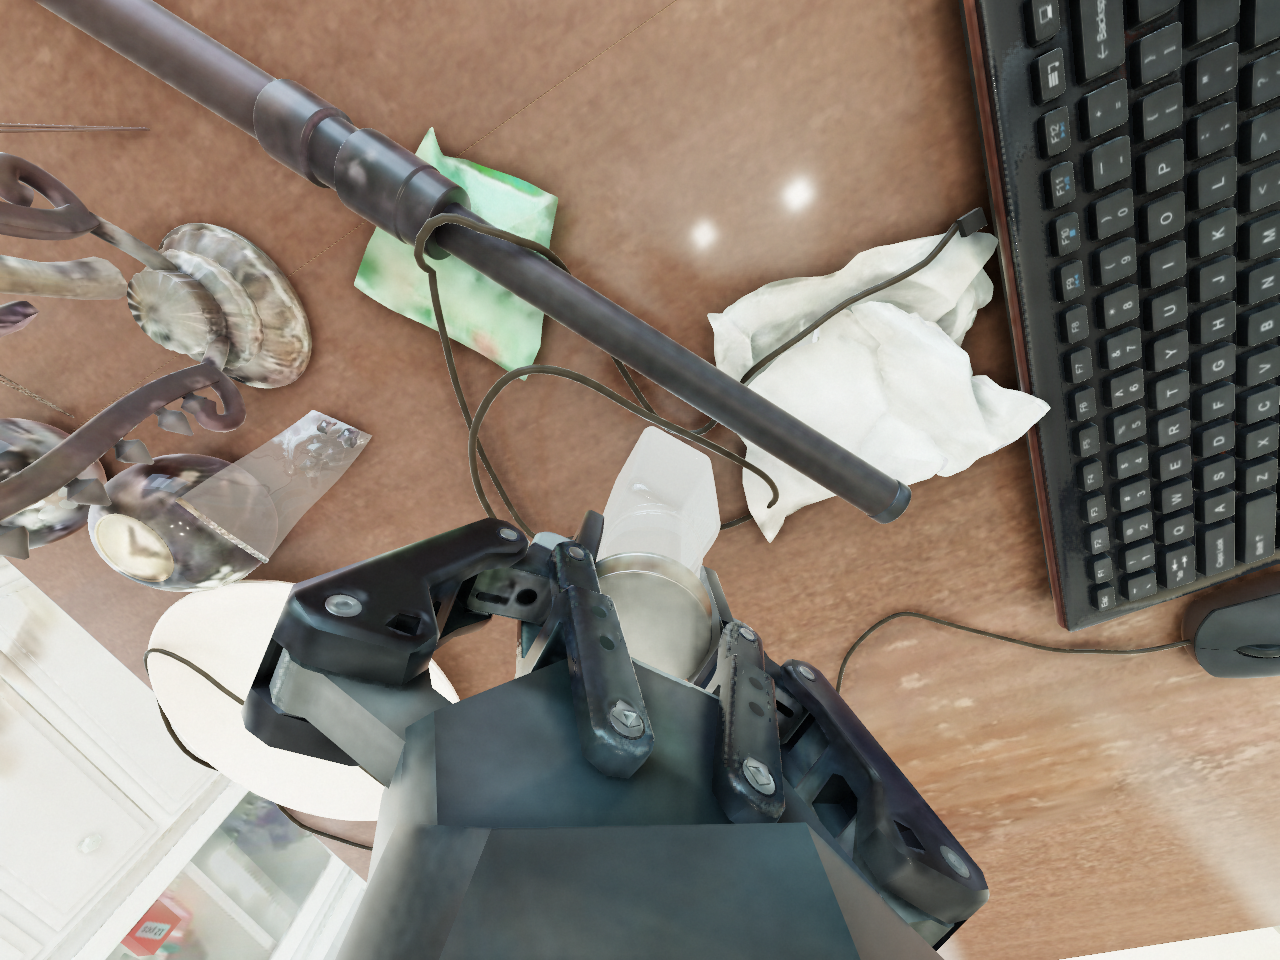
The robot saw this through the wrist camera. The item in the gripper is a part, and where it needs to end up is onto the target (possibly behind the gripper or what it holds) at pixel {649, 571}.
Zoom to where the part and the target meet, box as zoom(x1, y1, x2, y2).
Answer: zoom(510, 480, 730, 700)
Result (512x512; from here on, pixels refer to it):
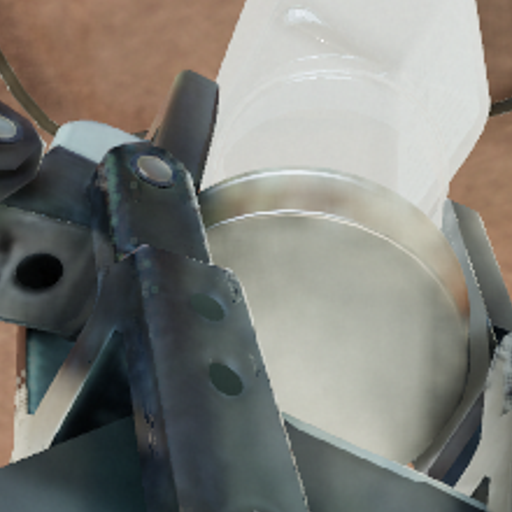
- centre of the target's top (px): (325, 213)
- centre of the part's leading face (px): (300, 310)
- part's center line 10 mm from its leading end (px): (295, 359)
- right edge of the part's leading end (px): (467, 327)
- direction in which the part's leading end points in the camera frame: [0.05, -0.35, 0.94]
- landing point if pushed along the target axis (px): (311, 212)
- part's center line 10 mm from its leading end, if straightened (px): (294, 361)
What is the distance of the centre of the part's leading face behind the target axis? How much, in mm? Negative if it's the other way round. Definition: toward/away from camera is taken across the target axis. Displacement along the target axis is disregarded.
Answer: 0.2
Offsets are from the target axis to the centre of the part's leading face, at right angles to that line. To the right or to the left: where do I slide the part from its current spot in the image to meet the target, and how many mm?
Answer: To the right, 2.2 mm
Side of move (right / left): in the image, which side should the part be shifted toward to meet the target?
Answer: Right
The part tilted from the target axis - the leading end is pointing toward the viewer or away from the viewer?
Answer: away
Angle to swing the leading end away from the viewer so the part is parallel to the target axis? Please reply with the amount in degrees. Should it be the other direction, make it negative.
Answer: -2
